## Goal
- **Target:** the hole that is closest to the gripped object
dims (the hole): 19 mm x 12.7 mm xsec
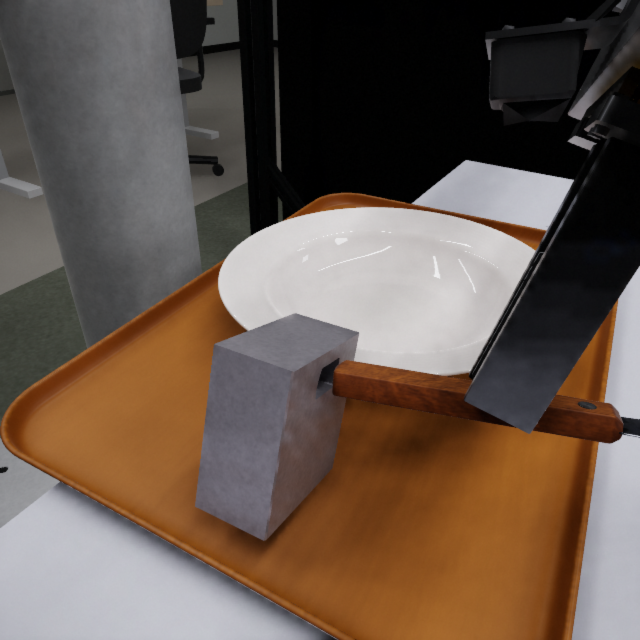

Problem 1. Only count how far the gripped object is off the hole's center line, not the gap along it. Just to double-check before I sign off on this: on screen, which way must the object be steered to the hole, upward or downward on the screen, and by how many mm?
Downward, 1.6 mm
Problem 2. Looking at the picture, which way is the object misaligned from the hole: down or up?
Up
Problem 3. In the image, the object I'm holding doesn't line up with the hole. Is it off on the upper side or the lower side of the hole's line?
upper
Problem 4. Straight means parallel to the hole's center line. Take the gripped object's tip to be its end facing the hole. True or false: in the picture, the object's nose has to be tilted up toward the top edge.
True
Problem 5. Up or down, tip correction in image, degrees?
Up 8.7°
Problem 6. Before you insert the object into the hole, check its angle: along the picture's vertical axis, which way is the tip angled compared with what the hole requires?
Down
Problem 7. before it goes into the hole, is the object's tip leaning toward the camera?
yes
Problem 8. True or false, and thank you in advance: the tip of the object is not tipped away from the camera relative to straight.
True
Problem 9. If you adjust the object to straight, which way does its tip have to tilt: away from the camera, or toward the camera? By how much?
Away from the camera, 3.9 degrees
